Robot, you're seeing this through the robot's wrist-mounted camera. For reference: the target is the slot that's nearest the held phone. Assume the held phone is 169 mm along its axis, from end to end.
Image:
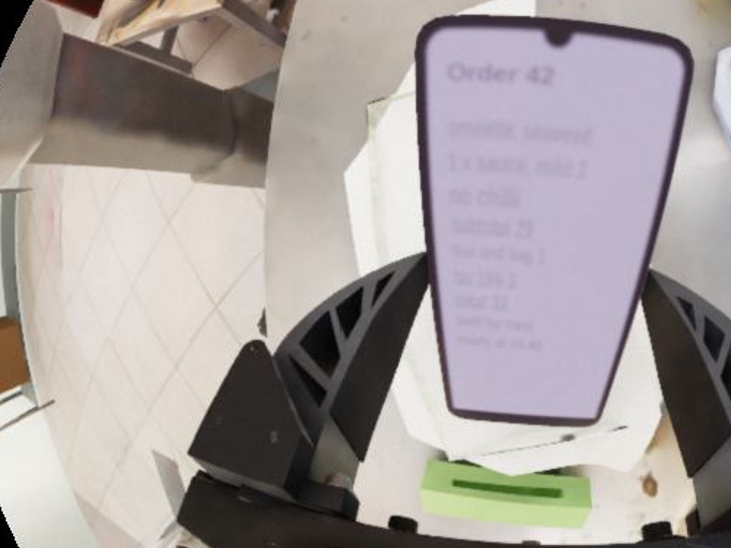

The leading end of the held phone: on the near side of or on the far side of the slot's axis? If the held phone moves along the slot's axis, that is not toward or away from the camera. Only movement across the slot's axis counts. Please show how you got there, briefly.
Leading end at (522, 420), slot at (508, 488)
Gap along the axis ≈ 87.5 mm
Pushed straight in, it lands at (506, 505)
Its miss has a component of 16.8 px to the near side
Scale that way ≈ 1.25 px/mm
Offset = 16.8 / 1.25 = 13.4 mm
Final answer: near side
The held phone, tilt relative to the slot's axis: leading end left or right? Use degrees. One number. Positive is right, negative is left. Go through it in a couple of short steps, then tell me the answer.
Leading end at (522, 420)
50 mm back along its center line: (529, 352)
If it were straight, that would be at (537, 341)
The difference has a component of 6.4 px left
At about 2.45 px/mm, that's 6.4 / 2.45 = 2.6 mm
Its tail end leans asin(2.6 / 50) = 3° that way, so its leading end points right
Final answer: 3
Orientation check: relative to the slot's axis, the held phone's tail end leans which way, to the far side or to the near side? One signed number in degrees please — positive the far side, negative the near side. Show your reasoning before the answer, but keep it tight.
Leading end at (522, 420)
50 mm back along its center line: (529, 352)
If it were straight, that would be at (537, 341)
The difference has a component of 11.4 px to the near side
At about 1.48 px/mm, that's 11.4 / 1.48 = 7.7 mm
Its tail end leans asin(7.7 / 50) = 9° that way, so its leading end points to the far side
Final answer: -9
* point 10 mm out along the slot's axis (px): (509, 481)
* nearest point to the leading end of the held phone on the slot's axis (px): (524, 401)
